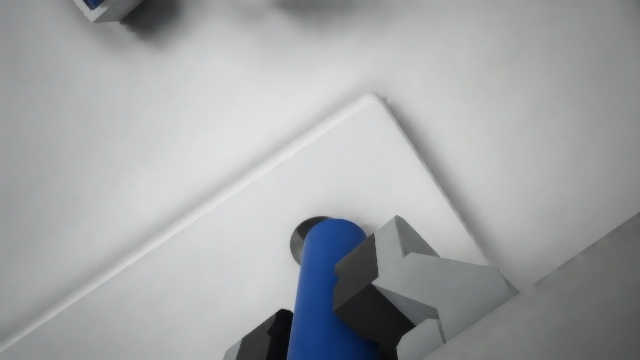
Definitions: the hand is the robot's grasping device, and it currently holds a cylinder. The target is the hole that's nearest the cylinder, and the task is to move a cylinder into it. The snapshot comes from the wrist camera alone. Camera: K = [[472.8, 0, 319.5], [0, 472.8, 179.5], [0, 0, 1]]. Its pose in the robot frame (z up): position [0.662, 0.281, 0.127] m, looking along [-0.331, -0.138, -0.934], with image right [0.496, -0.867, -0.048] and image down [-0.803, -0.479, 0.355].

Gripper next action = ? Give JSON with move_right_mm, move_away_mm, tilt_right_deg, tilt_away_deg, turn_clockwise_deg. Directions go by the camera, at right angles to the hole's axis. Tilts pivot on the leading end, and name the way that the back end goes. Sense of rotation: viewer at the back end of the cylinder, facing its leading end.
{"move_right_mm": -3.3, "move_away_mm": 3.5, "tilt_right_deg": 0, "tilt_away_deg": 0, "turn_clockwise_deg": 0}
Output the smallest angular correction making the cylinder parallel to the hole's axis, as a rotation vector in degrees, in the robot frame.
[0, 0, 0]
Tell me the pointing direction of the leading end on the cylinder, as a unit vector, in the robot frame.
[0.00, 0.01, -1.00]
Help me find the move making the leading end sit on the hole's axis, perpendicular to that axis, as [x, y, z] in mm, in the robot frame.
[-4.6, 1.4, 0.0]
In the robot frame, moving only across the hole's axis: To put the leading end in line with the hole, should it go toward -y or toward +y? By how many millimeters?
1.4 mm +y
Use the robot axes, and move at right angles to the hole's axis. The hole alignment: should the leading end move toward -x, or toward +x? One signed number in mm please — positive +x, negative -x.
-4.6
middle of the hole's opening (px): (323, 246)
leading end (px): (336, 247)
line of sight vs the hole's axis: 28.9°
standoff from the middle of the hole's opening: 6.3 mm
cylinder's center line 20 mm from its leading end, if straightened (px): (335, 295)
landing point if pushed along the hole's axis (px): (336, 235)
